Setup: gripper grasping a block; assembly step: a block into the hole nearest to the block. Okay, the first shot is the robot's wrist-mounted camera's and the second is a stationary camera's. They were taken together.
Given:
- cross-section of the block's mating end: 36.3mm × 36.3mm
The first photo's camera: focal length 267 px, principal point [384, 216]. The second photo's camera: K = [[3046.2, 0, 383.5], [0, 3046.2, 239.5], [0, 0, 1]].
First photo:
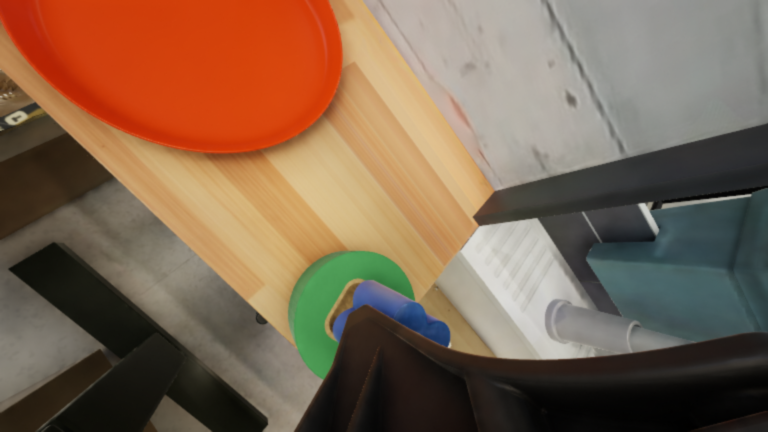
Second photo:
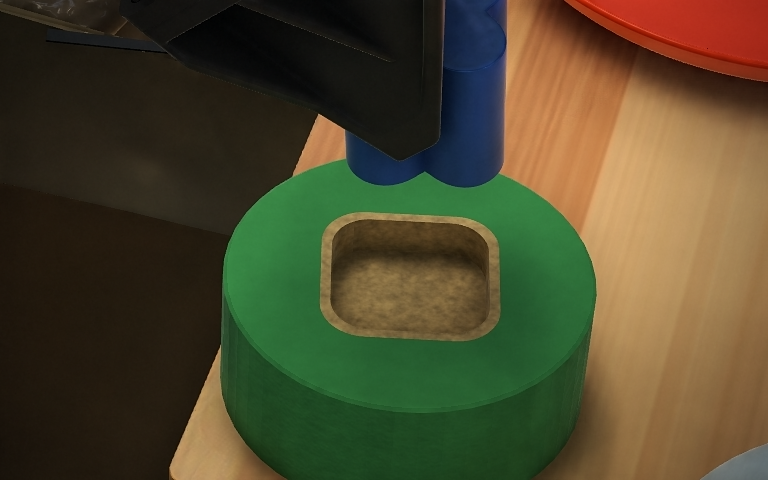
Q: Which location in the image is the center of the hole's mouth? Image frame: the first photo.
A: [361, 315]
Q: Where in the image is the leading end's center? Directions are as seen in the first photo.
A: [370, 318]
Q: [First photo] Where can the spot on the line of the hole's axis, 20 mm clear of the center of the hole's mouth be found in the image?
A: [373, 323]
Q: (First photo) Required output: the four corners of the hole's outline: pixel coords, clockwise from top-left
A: [354, 277], [395, 304], [368, 354], [323, 329]
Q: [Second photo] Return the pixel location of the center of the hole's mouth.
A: [410, 275]
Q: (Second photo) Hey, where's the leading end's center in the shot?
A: [426, 127]
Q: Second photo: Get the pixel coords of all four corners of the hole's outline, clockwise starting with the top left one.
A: [333, 217], [488, 225], [490, 335], [328, 327]
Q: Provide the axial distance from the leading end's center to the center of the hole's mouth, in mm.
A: 36.4
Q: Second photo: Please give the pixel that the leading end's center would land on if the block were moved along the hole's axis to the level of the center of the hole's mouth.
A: [416, 242]
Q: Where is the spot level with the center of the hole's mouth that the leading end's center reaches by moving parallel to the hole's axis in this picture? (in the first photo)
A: [349, 305]
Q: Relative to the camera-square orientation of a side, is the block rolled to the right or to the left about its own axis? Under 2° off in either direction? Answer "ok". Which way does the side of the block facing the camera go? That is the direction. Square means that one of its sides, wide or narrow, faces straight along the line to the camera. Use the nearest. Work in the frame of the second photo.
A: left
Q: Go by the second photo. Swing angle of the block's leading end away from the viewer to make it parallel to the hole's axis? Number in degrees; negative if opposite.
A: -8
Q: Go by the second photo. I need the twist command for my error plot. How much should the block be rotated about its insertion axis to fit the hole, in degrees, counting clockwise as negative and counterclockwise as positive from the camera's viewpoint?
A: 2°
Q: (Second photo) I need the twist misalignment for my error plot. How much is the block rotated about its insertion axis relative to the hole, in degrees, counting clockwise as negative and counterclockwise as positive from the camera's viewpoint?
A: -2°
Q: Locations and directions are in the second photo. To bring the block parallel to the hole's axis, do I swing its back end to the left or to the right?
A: right
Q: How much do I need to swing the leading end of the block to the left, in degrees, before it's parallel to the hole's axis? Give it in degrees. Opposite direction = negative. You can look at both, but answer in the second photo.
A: 4
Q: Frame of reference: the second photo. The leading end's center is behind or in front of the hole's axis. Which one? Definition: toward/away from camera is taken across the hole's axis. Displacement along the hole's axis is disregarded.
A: behind
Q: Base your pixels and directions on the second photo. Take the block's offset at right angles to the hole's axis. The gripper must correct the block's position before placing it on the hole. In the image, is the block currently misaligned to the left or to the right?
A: To the right
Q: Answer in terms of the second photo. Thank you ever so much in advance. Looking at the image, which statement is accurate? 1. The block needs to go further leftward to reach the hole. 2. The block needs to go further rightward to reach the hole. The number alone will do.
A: 1
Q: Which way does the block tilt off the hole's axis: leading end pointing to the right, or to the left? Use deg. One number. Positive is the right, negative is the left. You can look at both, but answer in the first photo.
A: -4
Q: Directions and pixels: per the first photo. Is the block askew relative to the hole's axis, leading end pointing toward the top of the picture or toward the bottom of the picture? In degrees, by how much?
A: 8° up
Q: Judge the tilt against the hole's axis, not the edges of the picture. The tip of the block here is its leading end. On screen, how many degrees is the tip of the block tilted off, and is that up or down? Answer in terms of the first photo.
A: 8°, up
